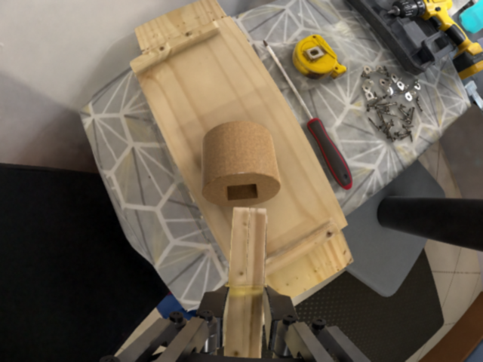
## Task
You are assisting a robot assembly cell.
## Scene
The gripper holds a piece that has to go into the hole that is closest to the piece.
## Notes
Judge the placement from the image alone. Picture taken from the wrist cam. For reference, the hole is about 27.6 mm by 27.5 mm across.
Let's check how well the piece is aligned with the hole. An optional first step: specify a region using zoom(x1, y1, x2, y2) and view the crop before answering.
zoom(140, 152, 350, 362)
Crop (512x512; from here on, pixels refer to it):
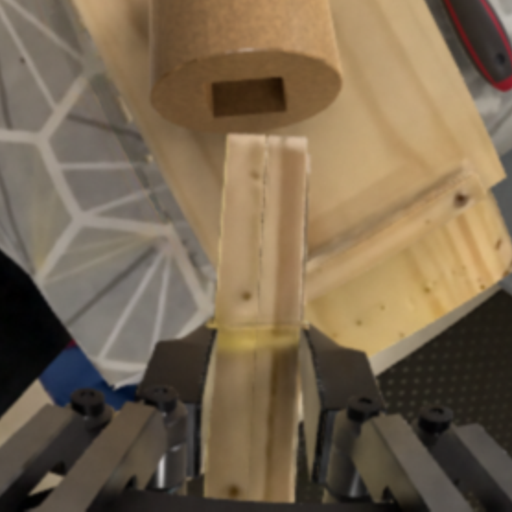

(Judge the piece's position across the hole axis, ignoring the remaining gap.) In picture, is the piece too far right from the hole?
Yes

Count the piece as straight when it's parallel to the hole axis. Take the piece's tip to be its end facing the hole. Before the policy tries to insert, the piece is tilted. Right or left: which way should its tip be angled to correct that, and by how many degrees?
Left, 8 degrees

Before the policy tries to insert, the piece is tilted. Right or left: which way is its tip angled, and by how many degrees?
Right, 8 degrees

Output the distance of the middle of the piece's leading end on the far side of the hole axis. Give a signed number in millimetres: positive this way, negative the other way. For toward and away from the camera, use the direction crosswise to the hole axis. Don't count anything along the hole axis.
-4.6

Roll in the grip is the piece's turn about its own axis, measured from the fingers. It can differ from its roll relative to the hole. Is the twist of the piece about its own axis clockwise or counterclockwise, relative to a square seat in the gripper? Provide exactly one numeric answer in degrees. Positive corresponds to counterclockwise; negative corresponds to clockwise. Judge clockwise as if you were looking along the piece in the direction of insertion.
0
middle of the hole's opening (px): [247, 98]
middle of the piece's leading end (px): [269, 149]
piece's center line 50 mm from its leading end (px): [261, 311]
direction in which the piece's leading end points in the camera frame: [0.06, -0.89, 0.46]

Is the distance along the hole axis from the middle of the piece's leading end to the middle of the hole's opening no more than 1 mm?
no
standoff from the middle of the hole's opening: 20.3 mm
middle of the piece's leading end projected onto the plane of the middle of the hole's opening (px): [263, 90]
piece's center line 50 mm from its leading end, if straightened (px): [286, 310]
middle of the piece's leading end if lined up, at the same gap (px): [252, 155]
